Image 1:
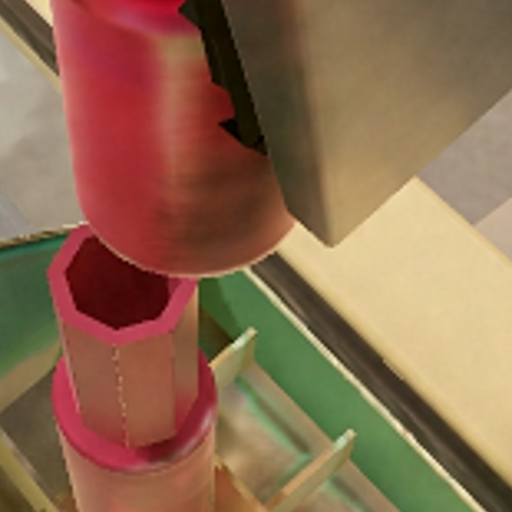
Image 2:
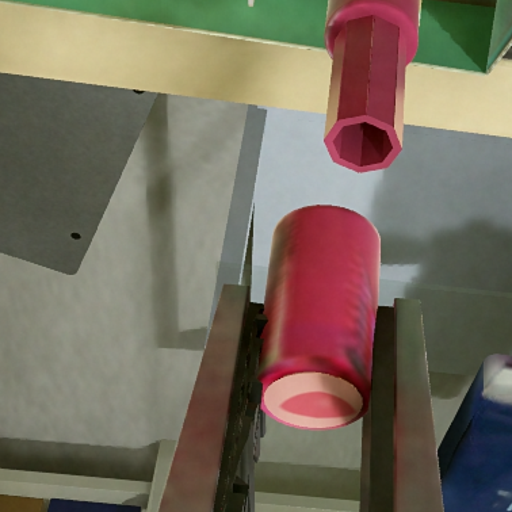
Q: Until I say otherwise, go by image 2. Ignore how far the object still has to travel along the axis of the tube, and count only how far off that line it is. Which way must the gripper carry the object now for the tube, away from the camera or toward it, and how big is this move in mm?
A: Toward the camera, 4 mm.
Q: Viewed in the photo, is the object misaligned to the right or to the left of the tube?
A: Left
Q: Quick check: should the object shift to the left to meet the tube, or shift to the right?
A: It should shift to the right.
